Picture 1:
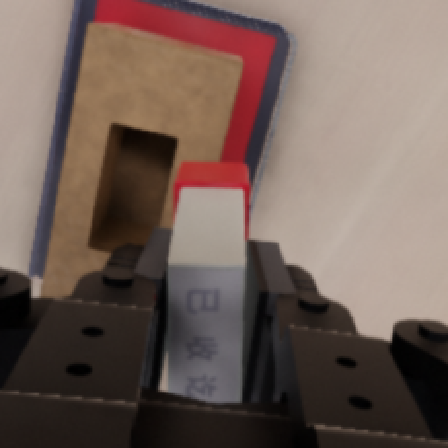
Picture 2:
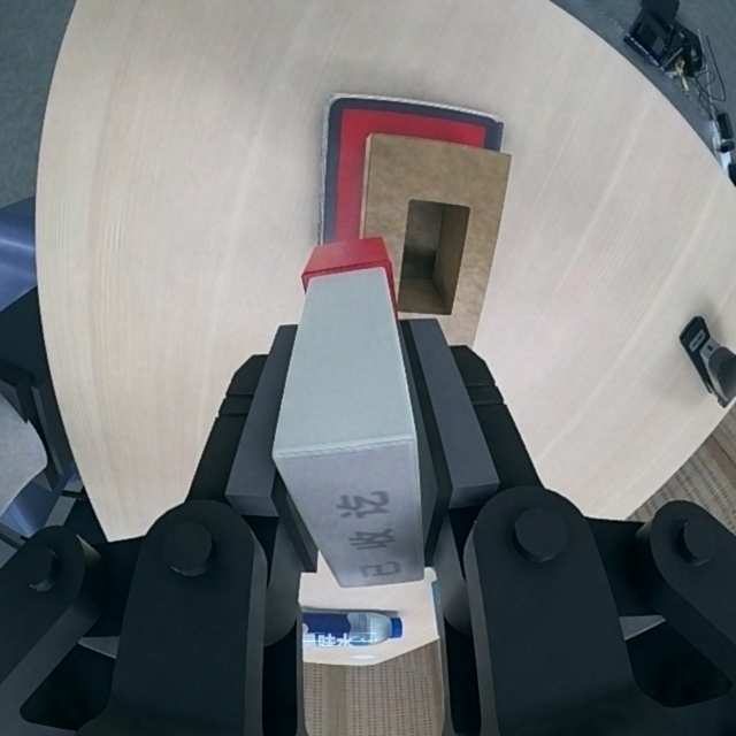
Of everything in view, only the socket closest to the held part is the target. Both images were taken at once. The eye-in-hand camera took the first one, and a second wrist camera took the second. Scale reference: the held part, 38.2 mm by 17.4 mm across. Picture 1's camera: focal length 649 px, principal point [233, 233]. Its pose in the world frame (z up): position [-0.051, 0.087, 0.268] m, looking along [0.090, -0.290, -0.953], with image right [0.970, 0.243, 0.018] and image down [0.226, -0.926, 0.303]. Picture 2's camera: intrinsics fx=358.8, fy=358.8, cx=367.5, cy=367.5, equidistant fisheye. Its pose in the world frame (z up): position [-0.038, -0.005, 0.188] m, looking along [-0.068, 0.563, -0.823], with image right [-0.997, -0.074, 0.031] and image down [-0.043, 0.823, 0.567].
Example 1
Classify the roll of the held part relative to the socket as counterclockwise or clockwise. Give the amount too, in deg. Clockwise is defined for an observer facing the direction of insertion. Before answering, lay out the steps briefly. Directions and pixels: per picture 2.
Across its leading end, its midline runs from [326, 315] to [391, 306]
Matched to the socket, that would run from [326, 309] to [391, 312]
So it's rolled about 12° counterclockwise
So: Counterclockwise, 12°
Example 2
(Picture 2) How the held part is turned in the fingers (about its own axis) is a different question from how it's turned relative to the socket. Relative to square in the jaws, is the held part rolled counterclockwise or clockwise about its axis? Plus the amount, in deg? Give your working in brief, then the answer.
Across its leading end, its midline runs from [326, 315] to [391, 306]
Square in the fingers, that would run from [326, 312] to [392, 309]
So it's rolled about 6° counterclockwise
So: Counterclockwise, 6°
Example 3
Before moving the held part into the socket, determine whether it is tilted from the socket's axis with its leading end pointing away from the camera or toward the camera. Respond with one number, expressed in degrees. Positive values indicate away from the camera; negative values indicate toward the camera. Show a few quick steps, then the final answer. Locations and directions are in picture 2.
If it were straight, the held part would be seen about 25° from end-on
It's seen about 24° from end-on
Its back end leans 25 - 24 = 1° toward the camera, so its leading end points away from the camera
So: 1
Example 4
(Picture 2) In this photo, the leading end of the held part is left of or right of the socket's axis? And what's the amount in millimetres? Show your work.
Leading end at [359, 310], socket at [432, 260]
Gap along the axis ≈ 34.8 mm
Pushed straight in, it lands at [358, 268]
Its miss has a component of 73.1 px left
Scale that way ≈ 2.84 px/mm
Offset = 73.1 / 2.84 = 25.7 mm
So: Left, 25.7 mm
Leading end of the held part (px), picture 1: [212, 231]
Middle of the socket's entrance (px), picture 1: [131, 194]
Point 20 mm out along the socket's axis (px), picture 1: [122, 211]
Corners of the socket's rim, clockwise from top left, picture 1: [110, 121], [179, 138], [151, 262], [86, 248]
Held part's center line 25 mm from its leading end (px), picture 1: [210, 265]
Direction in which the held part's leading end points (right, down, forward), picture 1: [-0.01, -0.33, 0.95]
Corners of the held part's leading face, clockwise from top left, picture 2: [312, 246], [382, 235], [398, 366], [339, 374]
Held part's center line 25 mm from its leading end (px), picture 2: [360, 360]
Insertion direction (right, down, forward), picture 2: [-0.03, -0.57, 0.82]
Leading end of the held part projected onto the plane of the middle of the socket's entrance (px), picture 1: [214, 198]
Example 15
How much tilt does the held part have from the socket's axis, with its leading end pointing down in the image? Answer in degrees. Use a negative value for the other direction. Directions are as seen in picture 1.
-1
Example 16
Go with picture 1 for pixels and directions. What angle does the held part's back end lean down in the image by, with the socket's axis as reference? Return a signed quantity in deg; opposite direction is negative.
1
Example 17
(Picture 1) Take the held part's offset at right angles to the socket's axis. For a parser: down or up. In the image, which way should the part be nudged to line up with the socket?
up
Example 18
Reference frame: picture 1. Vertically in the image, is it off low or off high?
Low
